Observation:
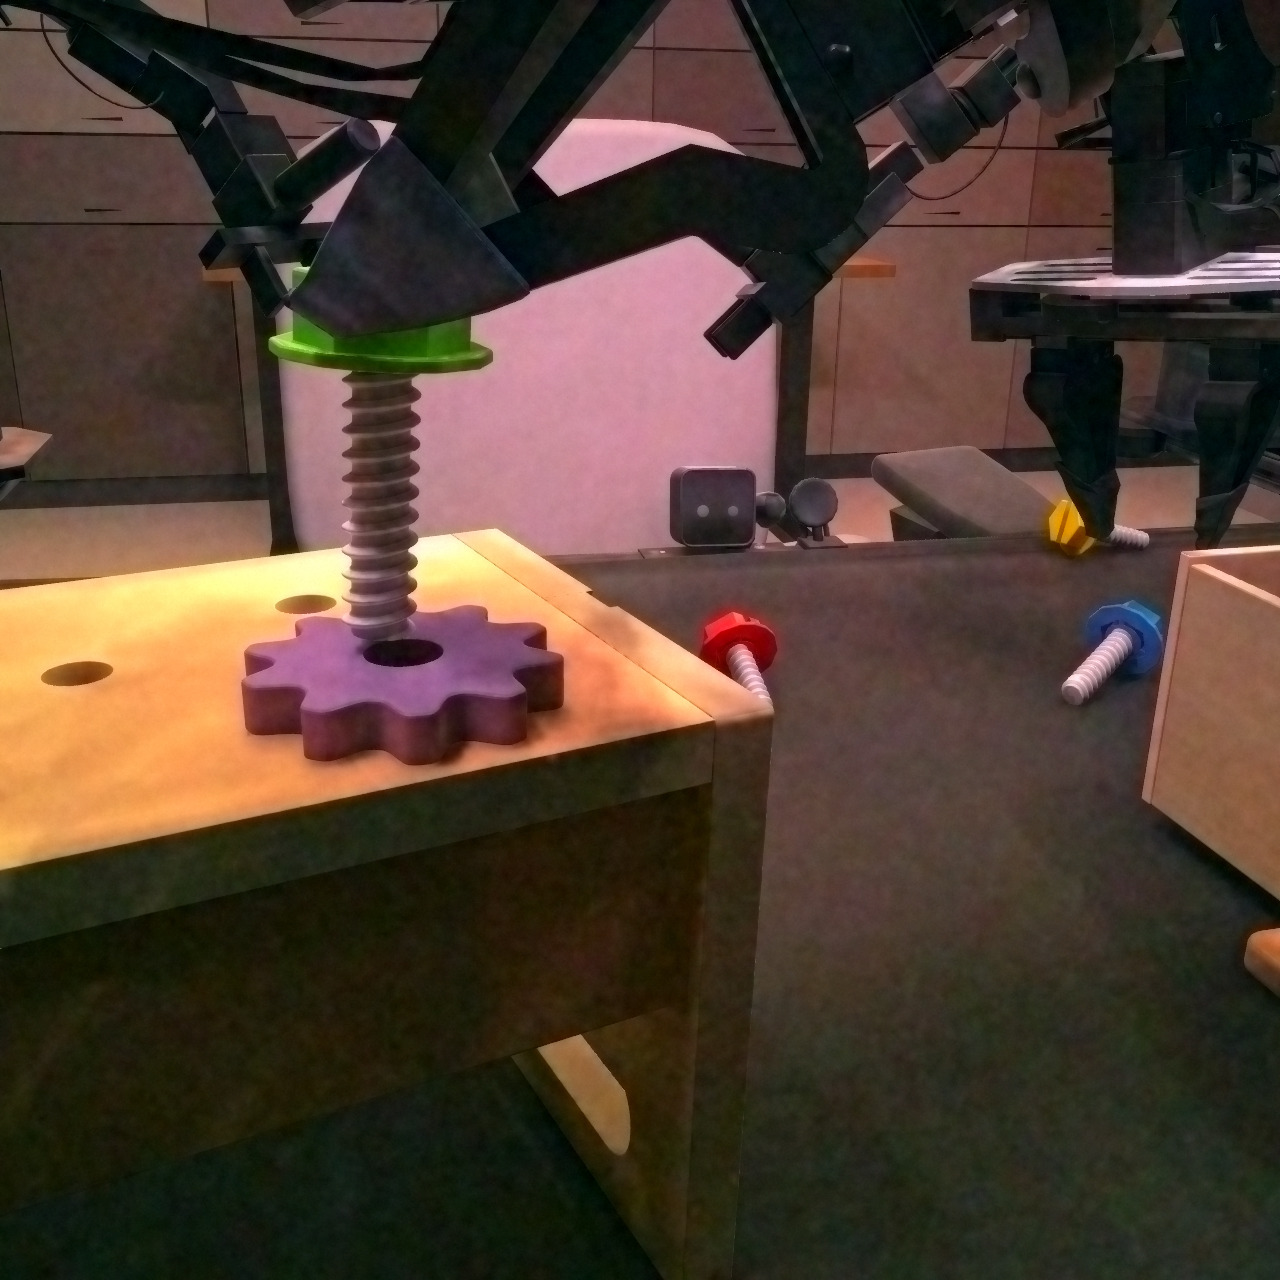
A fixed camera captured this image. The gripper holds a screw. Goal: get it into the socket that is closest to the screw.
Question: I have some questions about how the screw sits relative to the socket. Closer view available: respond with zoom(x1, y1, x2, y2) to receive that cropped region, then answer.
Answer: zoom(170, 320, 560, 710)
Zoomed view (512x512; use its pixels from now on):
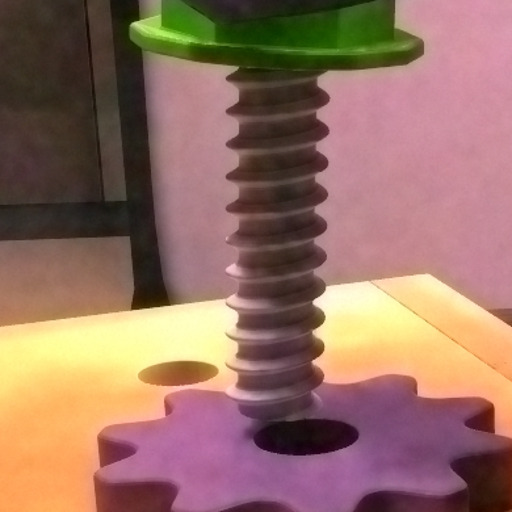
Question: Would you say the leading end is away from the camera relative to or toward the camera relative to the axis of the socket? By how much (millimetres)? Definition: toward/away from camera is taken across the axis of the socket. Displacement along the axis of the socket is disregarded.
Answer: away, 4 mm
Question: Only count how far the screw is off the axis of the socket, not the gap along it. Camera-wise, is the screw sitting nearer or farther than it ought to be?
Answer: farther
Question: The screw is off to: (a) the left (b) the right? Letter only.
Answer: a
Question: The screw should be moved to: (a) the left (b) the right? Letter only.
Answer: b
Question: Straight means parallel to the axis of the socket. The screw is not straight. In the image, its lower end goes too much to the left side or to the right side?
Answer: left
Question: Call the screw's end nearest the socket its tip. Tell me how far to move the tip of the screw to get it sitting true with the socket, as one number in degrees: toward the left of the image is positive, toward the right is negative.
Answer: -4°
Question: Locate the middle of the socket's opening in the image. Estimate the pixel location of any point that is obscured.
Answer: [306, 436]
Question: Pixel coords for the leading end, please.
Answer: [279, 409]
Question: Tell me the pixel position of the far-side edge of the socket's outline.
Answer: [305, 418]
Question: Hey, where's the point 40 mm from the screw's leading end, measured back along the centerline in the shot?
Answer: [283, 101]
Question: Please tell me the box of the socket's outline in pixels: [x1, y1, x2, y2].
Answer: [253, 418, 358, 454]
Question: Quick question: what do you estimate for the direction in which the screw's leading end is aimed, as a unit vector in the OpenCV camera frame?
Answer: [-0.08, 0.94, 0.33]
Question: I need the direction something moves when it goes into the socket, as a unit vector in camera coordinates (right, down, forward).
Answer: [-0.01, 0.94, 0.35]
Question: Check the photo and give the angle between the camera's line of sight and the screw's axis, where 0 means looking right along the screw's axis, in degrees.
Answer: 71°
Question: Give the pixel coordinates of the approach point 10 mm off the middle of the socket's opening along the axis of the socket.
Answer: [302, 362]
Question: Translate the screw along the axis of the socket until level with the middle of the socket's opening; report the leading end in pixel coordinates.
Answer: [280, 427]
